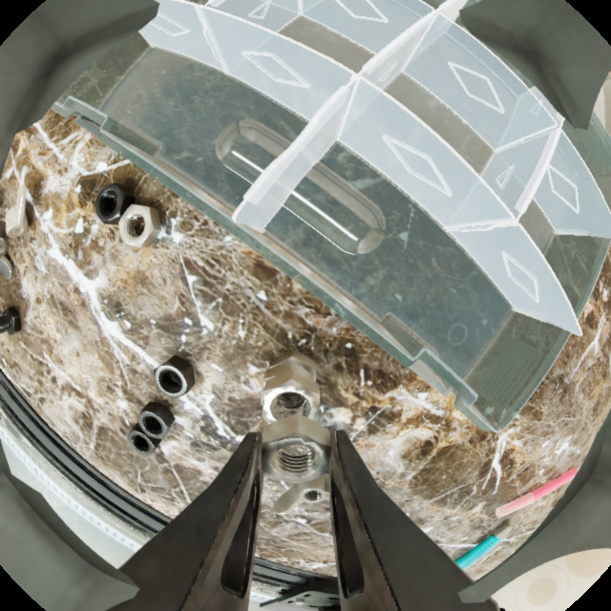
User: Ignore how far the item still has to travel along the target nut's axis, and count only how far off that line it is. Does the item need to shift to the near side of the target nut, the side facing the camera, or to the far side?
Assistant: near

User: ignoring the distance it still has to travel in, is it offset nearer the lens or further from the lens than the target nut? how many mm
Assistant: further from the lens, 5.8 mm

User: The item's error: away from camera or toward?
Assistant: Away from the camera.

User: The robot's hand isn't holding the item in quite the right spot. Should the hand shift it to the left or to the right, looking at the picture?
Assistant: It should shift it to the left.

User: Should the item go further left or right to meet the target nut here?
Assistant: left

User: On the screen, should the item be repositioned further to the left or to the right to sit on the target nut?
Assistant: It should be repositioned further to the left.
